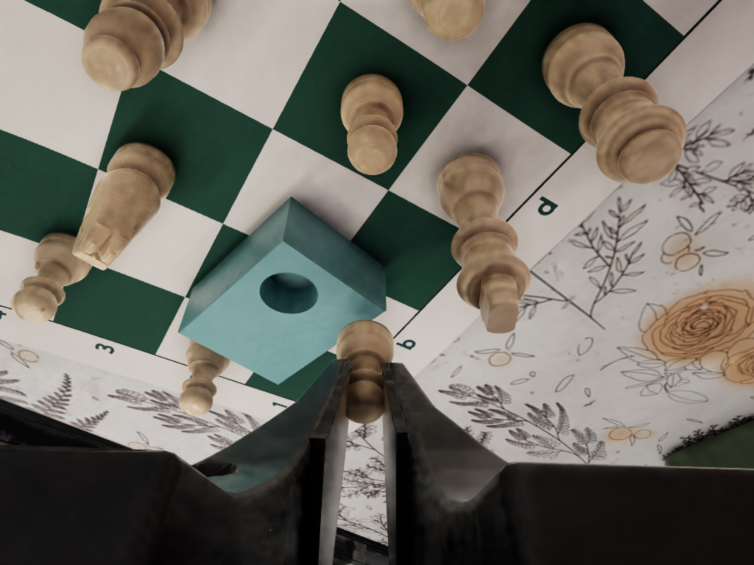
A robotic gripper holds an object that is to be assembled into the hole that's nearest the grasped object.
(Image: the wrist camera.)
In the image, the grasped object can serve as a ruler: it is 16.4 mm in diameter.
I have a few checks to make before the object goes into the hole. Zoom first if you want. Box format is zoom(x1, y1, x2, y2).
zoom(150, 185, 530, 565)
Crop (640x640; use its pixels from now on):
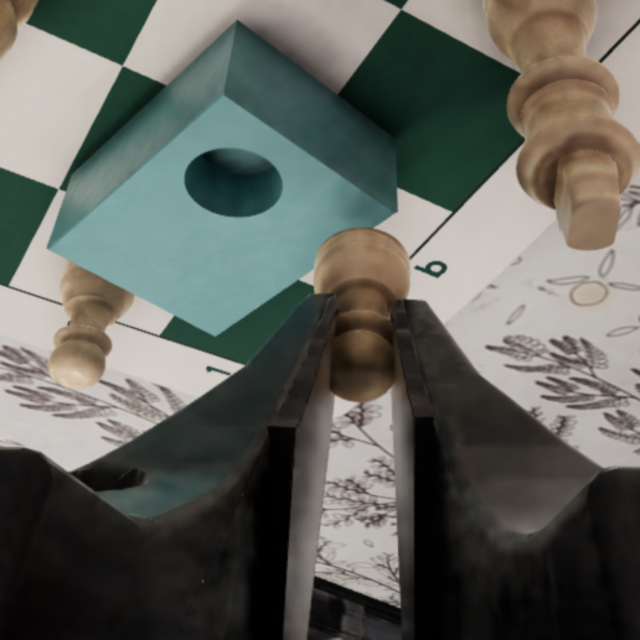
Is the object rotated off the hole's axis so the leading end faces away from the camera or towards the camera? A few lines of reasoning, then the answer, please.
Leading end at (362, 264)
20 mm back along its center line: (360, 348)
If it were straight, that would be at (361, 363)
The difference has a component of 13.2 px towards the camera
At about 3.8 px/mm, that's 13.2 / 3.8 = 3.5 mm
Its rear end leans asin(3.5 / 20) = 10° that way, so its leading end points away from the camera
Final answer: away
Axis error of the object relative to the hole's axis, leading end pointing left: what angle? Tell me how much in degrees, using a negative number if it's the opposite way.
-2
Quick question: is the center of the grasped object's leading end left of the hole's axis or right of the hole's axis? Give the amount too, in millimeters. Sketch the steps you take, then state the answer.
Leading end at (362, 264), hole at (233, 183)
Gap along the axis ≈ 12.5 mm
Pushed straight in, it lands at (362, 211)
Its miss has a component of 130.8 px right
Scale that way ≈ 5.62 px/mm
Offset = 130.8 / 5.62 = 23.3 mm
Final answer: right, 23.3 mm
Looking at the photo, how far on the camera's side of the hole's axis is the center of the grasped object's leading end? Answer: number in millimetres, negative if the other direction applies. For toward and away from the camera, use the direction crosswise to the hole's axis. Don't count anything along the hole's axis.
-4.6
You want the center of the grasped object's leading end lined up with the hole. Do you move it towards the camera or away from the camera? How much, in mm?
towards, 4.6 mm
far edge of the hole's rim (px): (233, 217)
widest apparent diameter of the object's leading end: 96 px
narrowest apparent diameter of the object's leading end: 74 px
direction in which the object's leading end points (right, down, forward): [0.00, -0.55, 0.84]
